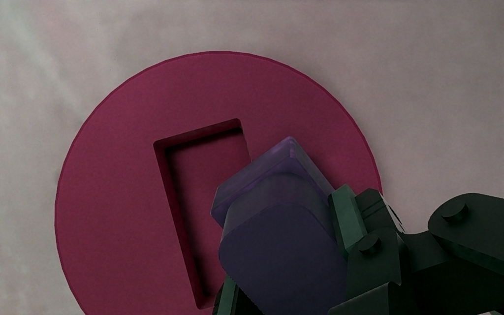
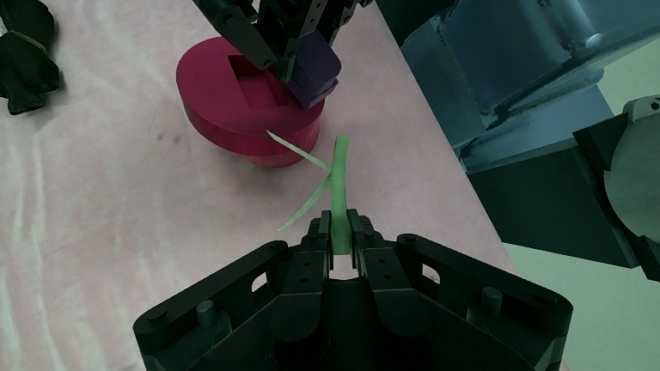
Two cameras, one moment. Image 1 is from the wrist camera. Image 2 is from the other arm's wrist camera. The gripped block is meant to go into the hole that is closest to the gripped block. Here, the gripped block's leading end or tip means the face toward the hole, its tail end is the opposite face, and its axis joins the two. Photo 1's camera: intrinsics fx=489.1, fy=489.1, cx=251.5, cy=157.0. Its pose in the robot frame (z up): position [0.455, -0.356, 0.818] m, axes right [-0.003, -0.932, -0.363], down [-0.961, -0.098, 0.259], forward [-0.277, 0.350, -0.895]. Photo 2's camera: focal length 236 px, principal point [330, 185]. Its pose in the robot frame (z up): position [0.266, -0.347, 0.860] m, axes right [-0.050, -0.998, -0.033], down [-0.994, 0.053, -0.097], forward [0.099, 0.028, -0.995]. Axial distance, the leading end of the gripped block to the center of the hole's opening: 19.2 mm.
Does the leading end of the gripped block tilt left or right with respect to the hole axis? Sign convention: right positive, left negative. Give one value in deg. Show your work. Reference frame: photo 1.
Leading end at [308, 230]
30 mm back along its center line: [314, 281]
If it were straight, that would be at [320, 237]
The difference has a component of 5.0 px left
At about 3.57 px/mm, that's 5.0 / 3.57 = 1.4 mm
Its tail end leans asin(1.4 / 30) = 3° that way, so its leading end points right
Answer: 3
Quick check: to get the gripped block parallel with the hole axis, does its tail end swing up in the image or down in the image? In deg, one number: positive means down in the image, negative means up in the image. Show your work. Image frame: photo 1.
Leading end at [308, 230]
30 mm back along its center line: [314, 281]
If it were straight, that would be at [320, 237]
The difference has a component of 45.2 px down in the image
At about 3.61 px/mm, that's 45.2 / 3.61 = 12.5 mm
Its tail end leans asin(12.5 / 30) = 25° that way, so its leading end points up in the image
Answer: -25
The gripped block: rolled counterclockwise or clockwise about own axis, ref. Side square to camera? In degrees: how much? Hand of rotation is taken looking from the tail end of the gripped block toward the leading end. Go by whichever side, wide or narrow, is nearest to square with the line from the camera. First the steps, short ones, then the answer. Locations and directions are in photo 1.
Across its leading end, its midline runs from [272, 254] to [347, 205]
Square to the camera, that would run from [263, 235] to [355, 226]
So it's rolled about 30° counterclockwise
Answer: 30° counterclockwise
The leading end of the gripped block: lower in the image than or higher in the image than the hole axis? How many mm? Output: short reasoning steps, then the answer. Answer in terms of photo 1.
Leading end at [308, 230], hole at [218, 212]
Gap along the axis ≈ 19.2 mm
Pushed straight in, it lands at [303, 227]
Its miss has a component of 15.3 px down in the image
Scale that way ≈ 2.65 px/mm
Offset = 15.3 / 2.65 = 5.8 mm
Answer: 5.8 mm lower
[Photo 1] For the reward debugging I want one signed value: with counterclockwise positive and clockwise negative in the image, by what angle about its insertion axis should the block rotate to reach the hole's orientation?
-21°
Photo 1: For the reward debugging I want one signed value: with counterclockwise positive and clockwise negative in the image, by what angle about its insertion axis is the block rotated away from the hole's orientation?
21°
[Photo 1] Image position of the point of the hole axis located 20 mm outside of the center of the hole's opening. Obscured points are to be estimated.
[214, 213]
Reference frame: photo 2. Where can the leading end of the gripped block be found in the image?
[297, 70]
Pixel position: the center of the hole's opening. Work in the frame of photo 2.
[257, 79]
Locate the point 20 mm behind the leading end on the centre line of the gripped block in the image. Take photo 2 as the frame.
[301, 57]
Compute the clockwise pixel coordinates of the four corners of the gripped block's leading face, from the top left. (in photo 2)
[258, 48], [288, 30], [333, 91], [306, 110]
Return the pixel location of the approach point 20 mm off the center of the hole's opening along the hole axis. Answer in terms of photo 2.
[258, 59]
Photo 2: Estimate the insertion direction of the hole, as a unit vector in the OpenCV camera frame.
[-0.29, 0.46, 0.84]
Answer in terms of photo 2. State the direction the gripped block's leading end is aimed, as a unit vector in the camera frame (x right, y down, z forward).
[-0.28, 0.04, 0.96]
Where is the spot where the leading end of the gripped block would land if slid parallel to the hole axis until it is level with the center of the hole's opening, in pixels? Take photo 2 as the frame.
[293, 88]
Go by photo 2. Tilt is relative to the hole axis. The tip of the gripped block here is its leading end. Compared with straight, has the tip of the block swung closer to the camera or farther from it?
farther
